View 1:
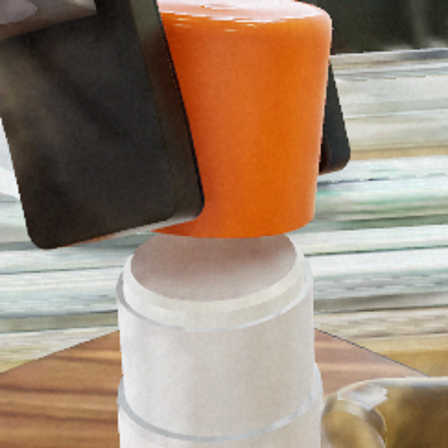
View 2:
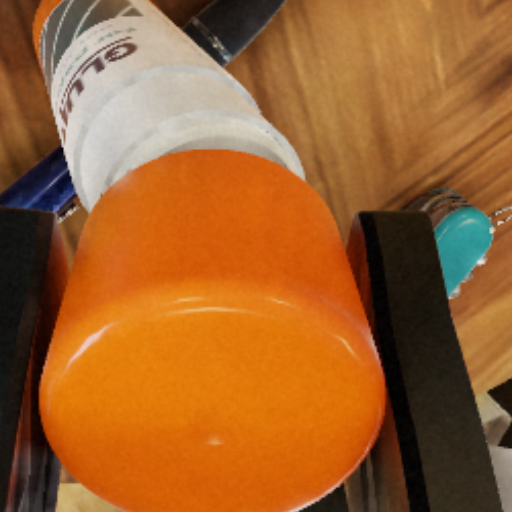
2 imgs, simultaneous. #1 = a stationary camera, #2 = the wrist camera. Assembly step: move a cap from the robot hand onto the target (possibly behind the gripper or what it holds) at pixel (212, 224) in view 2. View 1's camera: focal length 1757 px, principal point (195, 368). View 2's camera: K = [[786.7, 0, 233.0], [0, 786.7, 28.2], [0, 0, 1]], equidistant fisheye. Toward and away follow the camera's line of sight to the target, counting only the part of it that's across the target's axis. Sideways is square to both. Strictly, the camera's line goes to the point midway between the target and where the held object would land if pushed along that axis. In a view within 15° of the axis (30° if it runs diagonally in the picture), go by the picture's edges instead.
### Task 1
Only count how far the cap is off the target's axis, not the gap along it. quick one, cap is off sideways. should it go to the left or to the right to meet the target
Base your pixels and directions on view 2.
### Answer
to the right
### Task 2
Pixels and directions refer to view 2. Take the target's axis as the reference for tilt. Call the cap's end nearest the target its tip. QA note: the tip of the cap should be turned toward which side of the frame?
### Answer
Left
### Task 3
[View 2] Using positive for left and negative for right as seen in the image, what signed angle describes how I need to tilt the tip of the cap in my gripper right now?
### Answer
13°
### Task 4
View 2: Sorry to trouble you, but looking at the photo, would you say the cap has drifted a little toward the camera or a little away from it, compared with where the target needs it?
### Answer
away
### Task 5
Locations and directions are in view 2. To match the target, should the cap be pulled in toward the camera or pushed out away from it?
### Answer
Pulled in
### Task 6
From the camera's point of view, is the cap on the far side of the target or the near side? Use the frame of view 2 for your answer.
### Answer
The far side
